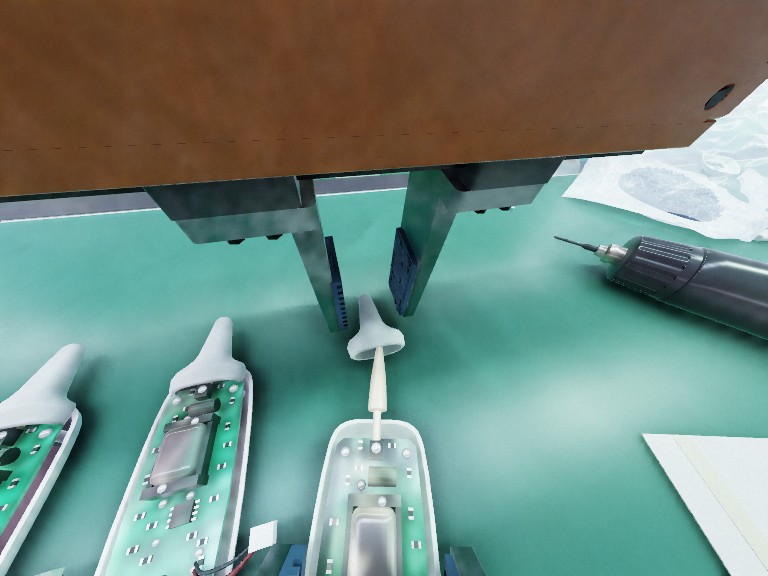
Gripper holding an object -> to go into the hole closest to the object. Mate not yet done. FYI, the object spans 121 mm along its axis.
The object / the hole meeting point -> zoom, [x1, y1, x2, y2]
[320, 310, 430, 420]
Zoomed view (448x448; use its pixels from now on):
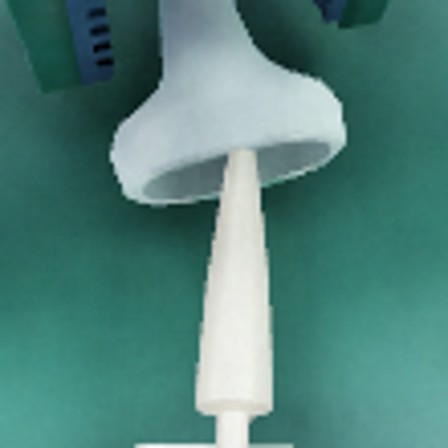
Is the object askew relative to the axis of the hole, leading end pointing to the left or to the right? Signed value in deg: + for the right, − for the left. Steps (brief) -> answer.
Leading end at (241, 154)
20 mm back along its center line: (235, 354)
If it were straight, that would be at (293, 346)
The difference has a component of 58.4 px to the left
At about 10.88 px/mm, that's 58.4 / 10.88 = 5.4 mm
Its back end leans asin(5.4 / 20) = 16° that way, so its leading end points to the right
So: 16
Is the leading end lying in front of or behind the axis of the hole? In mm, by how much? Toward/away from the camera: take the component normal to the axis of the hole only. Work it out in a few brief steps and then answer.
Leading end at (241, 154), hole at (238, 169)
Gap along the axis ≈ 1.8 mm
Pushed straight in, it lands at (237, 139)
Its miss has a component of 28.7 px toward the viewer
Scale that way ≈ 4.19 px/mm
Offset = 28.7 / 4.19 = 6.8 mm
So: in front, 6.8 mm
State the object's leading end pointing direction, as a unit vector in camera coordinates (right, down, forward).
[0.02, -0.75, 0.66]
